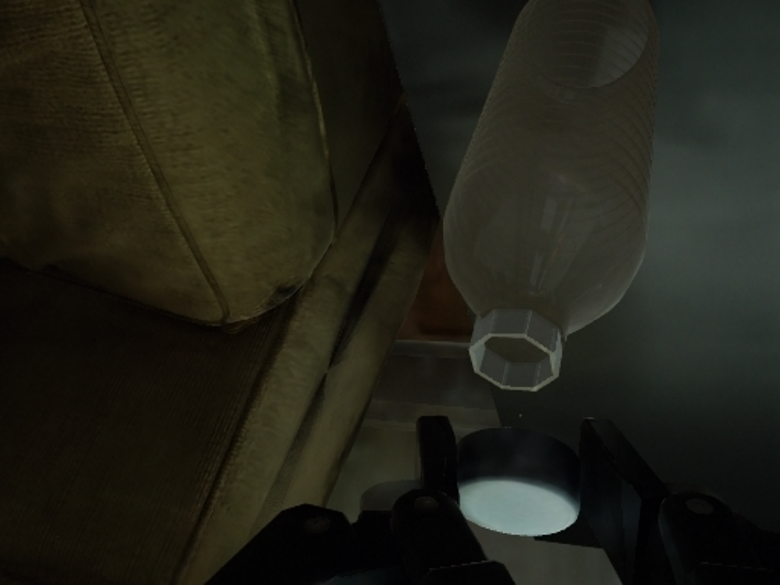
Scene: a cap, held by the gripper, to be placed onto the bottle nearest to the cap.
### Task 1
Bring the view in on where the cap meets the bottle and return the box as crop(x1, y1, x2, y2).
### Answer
crop(380, 240, 680, 540)
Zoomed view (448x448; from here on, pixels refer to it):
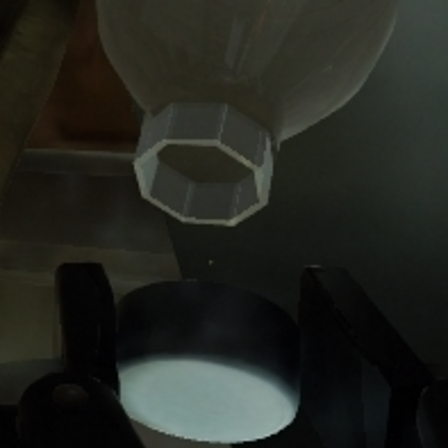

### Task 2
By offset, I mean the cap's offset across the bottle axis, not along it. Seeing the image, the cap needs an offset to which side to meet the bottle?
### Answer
The left

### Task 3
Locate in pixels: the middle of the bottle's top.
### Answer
(199, 183)

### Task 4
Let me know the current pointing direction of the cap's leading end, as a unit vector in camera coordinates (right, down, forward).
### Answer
[0.21, -0.74, 0.64]

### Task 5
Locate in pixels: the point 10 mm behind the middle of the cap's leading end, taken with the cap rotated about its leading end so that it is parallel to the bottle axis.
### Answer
(195, 383)

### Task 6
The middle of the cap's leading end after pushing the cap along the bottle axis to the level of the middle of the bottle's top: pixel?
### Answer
(228, 196)

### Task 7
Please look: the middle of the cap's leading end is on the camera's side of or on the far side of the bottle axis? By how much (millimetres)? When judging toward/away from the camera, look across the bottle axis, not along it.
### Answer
1.8 mm to the far side

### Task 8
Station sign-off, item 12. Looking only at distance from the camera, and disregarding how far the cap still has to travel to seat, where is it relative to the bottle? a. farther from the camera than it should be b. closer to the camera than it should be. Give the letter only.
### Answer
a

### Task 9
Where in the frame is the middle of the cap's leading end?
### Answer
(205, 328)

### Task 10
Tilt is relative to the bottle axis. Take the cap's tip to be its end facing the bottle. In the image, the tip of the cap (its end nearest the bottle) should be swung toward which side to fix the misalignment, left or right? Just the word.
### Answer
right

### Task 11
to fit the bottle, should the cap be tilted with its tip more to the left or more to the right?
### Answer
right
